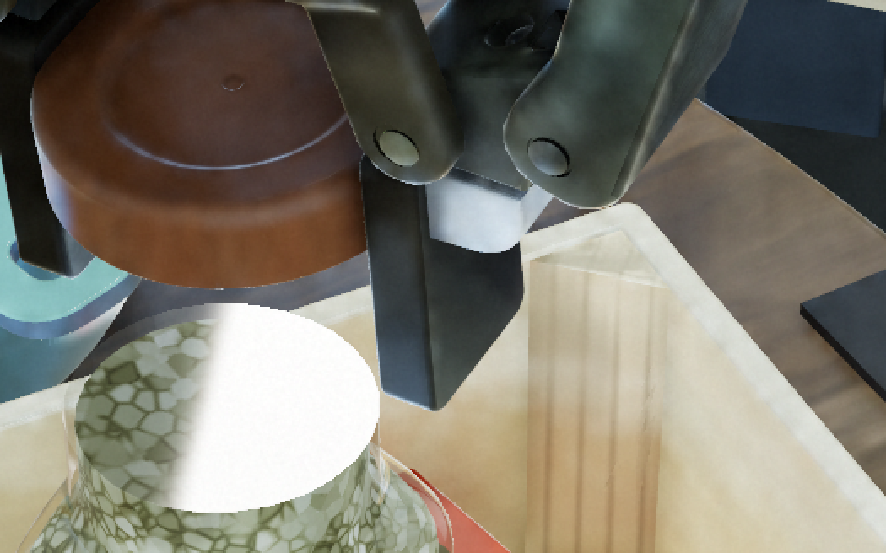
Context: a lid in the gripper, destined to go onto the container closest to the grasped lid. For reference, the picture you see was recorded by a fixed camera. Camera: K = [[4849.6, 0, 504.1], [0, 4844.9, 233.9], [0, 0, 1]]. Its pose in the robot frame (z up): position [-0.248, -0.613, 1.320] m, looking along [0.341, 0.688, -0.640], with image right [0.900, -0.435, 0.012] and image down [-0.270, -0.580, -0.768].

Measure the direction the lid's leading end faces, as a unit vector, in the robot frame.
[0.11, 0.01, -0.99]
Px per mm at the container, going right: 8.6
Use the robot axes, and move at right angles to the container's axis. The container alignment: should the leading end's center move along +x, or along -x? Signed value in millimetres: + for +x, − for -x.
-4.0
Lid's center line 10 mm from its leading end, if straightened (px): [242, 83]
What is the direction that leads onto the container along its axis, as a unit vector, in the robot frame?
[0.00, 0.00, -1.00]
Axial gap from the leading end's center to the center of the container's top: 35.7 mm
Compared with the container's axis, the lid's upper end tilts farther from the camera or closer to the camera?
Closer
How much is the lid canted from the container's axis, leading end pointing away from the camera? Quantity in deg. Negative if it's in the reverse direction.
3.0
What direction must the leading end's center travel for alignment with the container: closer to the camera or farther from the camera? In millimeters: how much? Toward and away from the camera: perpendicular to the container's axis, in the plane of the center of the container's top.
Closer, 1.9 mm
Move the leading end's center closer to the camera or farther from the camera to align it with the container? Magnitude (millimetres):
Closer, 1.9 mm
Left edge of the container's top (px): [60, 409]
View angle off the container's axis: 48.2°
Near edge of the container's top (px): [224, 513]
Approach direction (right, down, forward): [-0.01, 0.77, 0.64]
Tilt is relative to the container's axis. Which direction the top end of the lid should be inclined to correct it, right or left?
It should be inclined to the right.
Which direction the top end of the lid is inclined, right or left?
It is inclined to the left.
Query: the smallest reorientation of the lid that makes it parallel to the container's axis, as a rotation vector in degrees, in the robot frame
[-1, 6, 0]
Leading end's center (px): [244, 153]
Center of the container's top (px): [221, 404]
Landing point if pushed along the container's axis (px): [251, 392]
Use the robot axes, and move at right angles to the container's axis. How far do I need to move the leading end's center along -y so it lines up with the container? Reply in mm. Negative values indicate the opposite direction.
0.4
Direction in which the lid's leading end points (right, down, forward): [0.08, 0.73, 0.68]
